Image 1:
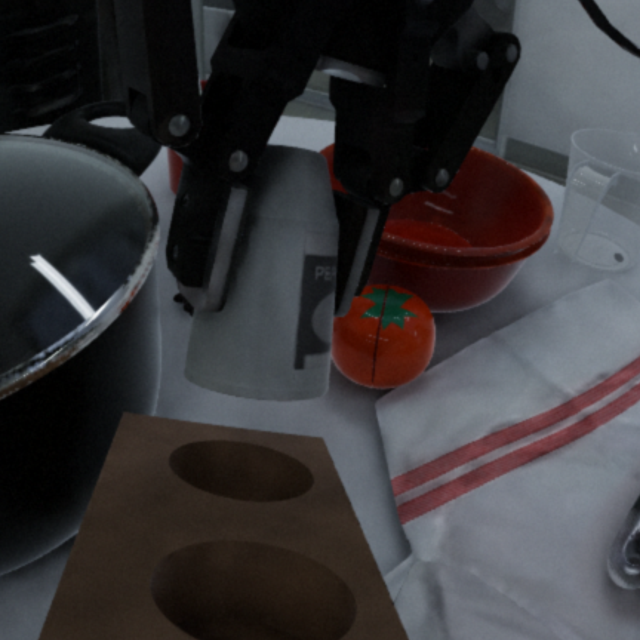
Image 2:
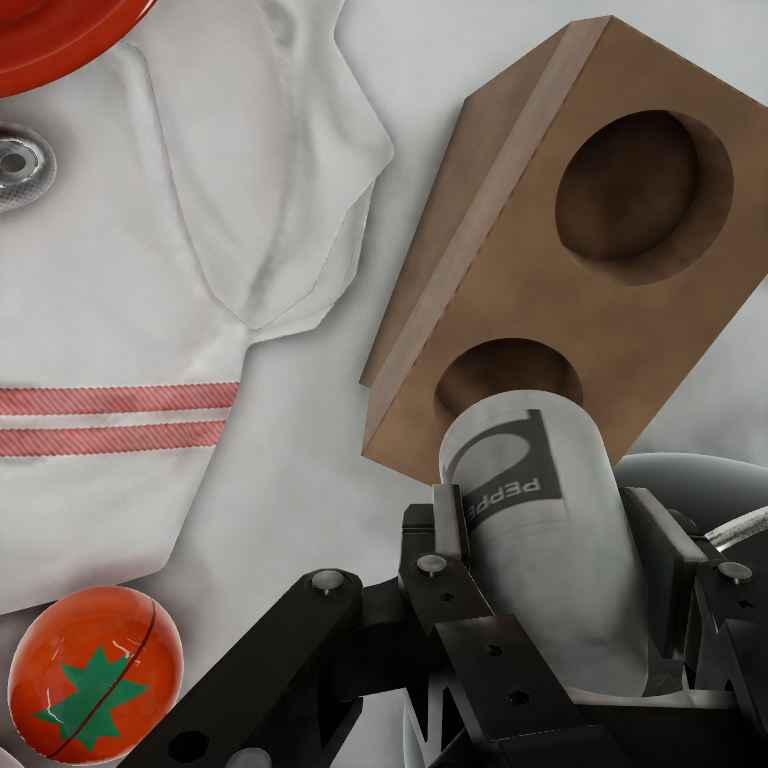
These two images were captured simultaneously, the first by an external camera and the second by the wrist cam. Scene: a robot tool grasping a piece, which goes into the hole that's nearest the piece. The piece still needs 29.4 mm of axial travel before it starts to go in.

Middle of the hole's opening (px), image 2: (507, 406)
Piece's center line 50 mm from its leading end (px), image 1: (274, 218)
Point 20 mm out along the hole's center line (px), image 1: (251, 410)
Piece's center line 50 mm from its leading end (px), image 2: (552, 601)
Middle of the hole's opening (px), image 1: (241, 468)
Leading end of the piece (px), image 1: (256, 381)
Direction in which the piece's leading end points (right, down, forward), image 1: [-0.10, 0.99, 0.07]
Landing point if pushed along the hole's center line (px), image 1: (241, 468)
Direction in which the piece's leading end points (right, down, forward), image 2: [0.04, -0.51, 0.86]
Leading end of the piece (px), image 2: (519, 458)

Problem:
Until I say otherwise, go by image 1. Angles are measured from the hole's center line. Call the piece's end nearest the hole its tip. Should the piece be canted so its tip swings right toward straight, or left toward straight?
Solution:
Left
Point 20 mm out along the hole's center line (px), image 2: (515, 439)
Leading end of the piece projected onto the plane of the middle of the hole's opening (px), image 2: (507, 406)

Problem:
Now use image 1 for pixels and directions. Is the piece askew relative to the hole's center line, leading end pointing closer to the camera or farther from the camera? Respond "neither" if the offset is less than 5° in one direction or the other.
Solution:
neither

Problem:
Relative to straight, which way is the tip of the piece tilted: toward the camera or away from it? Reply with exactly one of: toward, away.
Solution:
toward

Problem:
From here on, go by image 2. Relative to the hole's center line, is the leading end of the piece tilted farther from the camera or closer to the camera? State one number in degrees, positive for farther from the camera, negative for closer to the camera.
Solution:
-4

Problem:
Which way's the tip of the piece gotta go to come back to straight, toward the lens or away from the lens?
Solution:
Away
